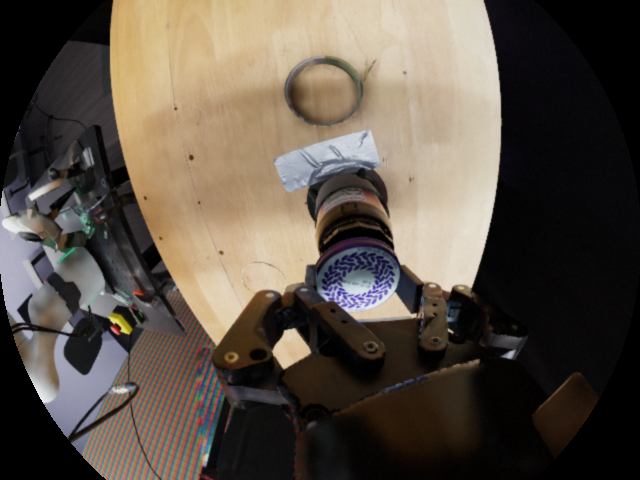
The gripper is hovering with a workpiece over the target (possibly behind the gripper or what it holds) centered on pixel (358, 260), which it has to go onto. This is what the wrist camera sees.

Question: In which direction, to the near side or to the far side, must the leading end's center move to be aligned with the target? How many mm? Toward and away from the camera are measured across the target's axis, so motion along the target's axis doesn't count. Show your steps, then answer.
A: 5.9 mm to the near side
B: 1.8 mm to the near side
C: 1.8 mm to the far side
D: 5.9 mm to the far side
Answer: Leading end at [357, 275], target at [358, 260]
Gap along the axis ≈ 10.8 mm
Pushed straight on, it lands at [355, 266]
Its miss has a component of 6.0 px to the far side
Scale that way ≈ 1.02 px/mm
Offset = 6.0 / 1.02 = 5.9 mm
Answer: A
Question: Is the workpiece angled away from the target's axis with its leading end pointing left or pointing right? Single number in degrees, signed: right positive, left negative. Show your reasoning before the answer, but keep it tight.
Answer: Leading end at [357, 275]
10 mm back along its center line: [359, 283]
If it were straight, that would be at [358, 284]
The difference has a component of 1.0 px right
At about 1.39 px/mm, that's 1.0 / 1.39 = 0.7 mm
Its tail end leans asin(0.7 / 10) = 4° that way, so its leading end points left
Answer: -4
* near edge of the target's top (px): [353, 226]
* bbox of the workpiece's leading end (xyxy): [312, 236, 398, 305]
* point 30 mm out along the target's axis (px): [362, 286]
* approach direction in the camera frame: [0.05, -0.50, 0.86]
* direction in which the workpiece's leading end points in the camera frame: [-0.02, -0.49, 0.87]
